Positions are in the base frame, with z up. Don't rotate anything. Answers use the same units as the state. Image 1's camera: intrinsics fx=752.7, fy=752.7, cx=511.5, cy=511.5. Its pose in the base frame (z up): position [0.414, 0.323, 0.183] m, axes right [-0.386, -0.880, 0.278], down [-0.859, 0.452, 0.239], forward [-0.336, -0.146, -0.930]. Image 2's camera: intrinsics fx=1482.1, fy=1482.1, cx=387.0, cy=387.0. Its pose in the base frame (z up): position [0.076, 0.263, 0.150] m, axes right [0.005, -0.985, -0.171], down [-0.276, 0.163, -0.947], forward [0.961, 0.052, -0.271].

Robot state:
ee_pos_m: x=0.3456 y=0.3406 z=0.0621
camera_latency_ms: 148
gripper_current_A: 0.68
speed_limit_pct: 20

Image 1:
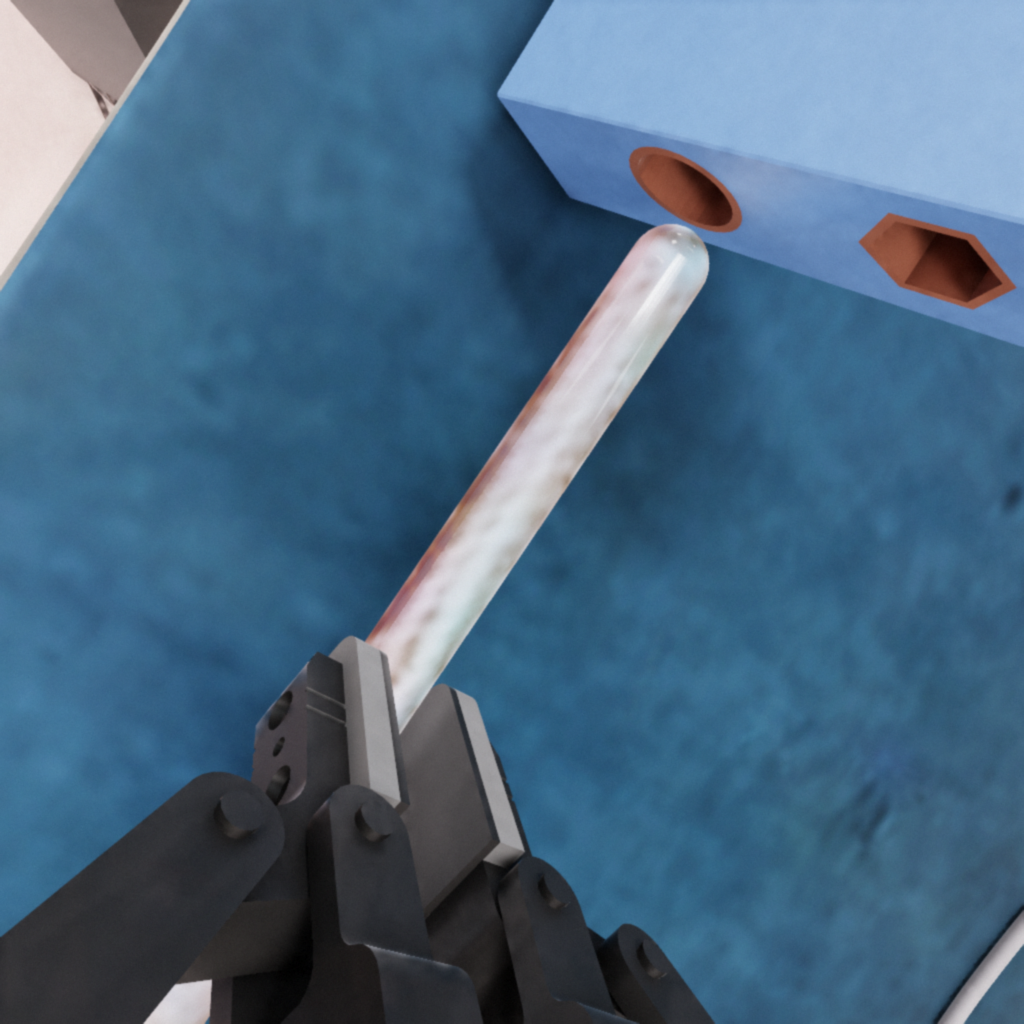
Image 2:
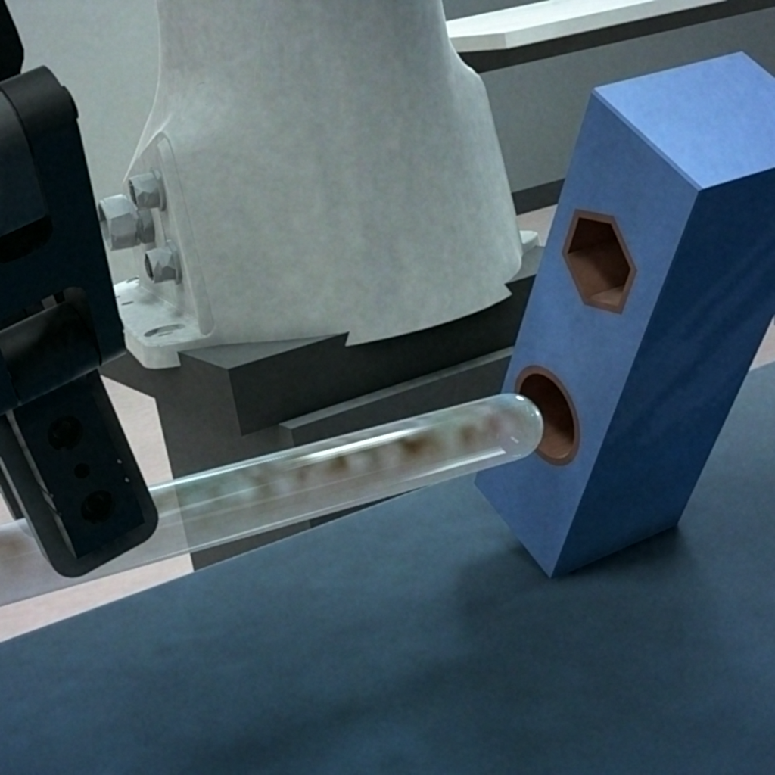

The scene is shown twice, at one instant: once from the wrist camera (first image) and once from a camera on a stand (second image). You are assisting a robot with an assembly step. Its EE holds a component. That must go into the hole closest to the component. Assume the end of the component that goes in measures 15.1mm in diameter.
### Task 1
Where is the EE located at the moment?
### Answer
x=0.3456 y=0.3406 z=0.0621
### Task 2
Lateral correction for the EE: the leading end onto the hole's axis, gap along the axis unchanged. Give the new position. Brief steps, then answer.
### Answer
Now at x=0.3456 y=0.3406 z=0.0621
Move by x=0.0041 y=0.0026 z=-0.0019
x: 0.3456 + 0.0041 = 0.3497
y: 0.3406 + 0.0026 = 0.3432
z: 0.0621 - 0.0019 = 0.0602
Final answer: x=0.3497 y=0.3432 z=0.0602
